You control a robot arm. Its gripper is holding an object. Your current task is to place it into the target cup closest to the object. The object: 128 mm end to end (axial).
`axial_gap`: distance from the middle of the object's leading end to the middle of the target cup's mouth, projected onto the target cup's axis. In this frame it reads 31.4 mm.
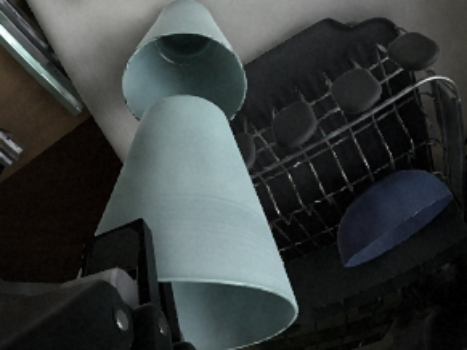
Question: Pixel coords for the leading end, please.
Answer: (184, 129)
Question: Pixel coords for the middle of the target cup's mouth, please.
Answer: (184, 89)
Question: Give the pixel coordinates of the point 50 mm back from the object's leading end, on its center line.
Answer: (183, 187)
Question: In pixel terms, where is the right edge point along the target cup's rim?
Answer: (245, 91)
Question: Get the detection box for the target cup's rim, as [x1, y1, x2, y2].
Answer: [124, 33, 244, 136]
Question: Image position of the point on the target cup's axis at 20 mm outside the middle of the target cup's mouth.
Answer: (183, 105)
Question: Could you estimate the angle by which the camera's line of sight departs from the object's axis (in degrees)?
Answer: 38.0°
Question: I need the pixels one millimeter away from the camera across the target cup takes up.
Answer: 1.2
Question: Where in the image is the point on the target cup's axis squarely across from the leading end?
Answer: (183, 116)
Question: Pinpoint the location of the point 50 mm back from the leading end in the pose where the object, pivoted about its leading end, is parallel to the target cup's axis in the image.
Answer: (181, 188)
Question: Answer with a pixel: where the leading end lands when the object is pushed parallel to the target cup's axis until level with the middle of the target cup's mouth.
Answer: (184, 102)
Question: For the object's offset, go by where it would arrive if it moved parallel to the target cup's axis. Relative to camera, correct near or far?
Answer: Near
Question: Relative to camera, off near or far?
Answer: Far
